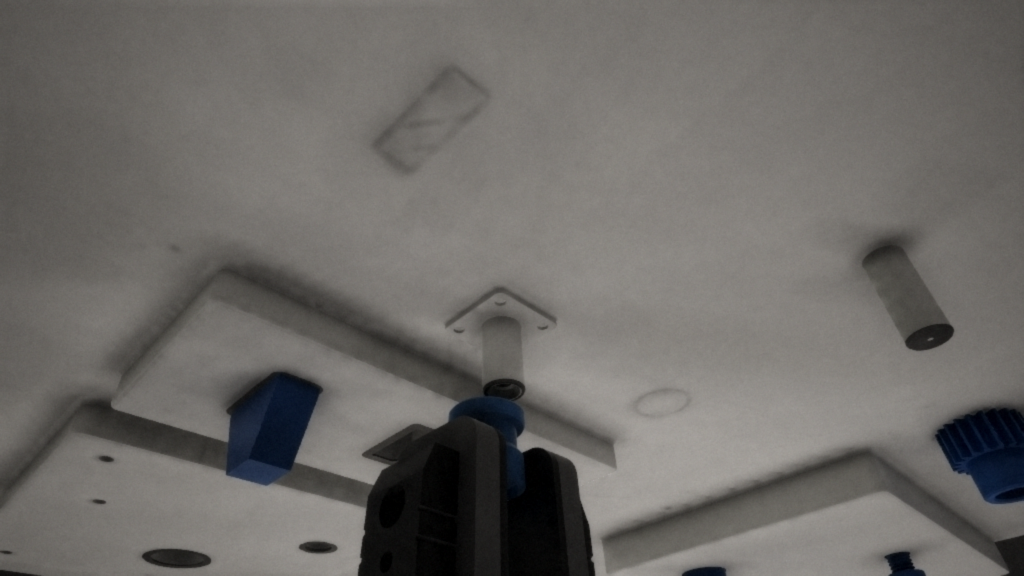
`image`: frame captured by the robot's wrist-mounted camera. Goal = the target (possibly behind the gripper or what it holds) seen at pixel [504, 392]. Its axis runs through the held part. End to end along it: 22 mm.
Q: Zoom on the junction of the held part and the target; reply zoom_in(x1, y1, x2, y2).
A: zoom_in(430, 360, 550, 480)
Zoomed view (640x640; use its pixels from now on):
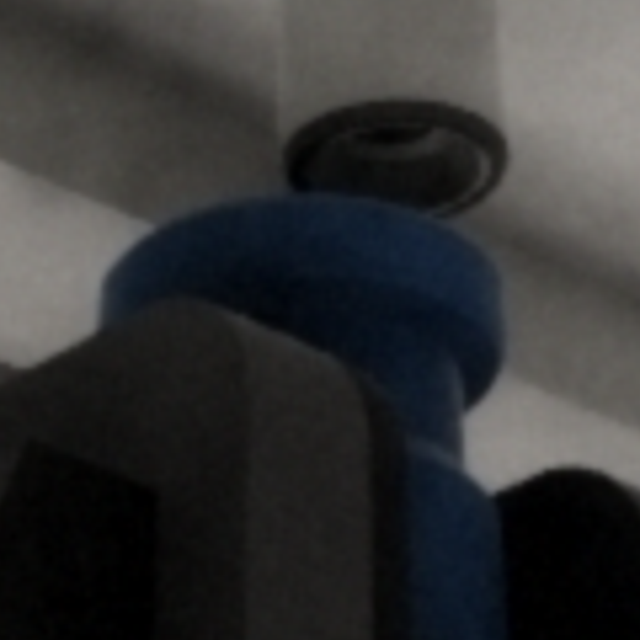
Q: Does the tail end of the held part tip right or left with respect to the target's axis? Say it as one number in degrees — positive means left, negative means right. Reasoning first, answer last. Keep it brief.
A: Leading end at (300, 286)
10 mm back along its center line: (304, 551)
If it were straight, that would be at (307, 551)
The difference has a component of 2.5 px left
At about 29.5 px/mm, that's 2.5 / 29.5 = 0.1 mm
Its tail end leans asin(0.1 / 10) = 1° that way, so its leading end points right
=> 1
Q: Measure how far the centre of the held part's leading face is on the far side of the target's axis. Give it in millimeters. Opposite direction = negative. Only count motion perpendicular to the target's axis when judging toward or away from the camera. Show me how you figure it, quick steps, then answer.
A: Leading end at (300, 286), target at (394, 173)
Gap along the axis ≈ 3.7 mm
Pushed straight on, it lands at (298, 195)
Its miss has a component of 18.0 px to the far side
Scale that way ≈ 13.89 px/mm
Offset = 18.0 / 13.89 = 1.3 mm
=> 1.3
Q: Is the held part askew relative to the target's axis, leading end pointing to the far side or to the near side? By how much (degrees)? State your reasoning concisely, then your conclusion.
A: If it were straight, the held part would be seen about 62° from end-on
It's seen about 62° from end-on
Its tail end leans 62 - 62 = 0°
=> 0 degrees
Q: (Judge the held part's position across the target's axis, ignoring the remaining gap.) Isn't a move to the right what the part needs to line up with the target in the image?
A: Yes
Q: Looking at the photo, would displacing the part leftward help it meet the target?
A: No
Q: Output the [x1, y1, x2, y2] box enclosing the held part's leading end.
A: [98, 185, 500, 378]
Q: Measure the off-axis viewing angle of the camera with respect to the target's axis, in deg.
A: 60
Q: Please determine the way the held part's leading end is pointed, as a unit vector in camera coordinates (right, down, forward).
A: [-0.04, -0.77, 0.64]
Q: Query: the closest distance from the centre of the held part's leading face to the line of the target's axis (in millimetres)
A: 3.8
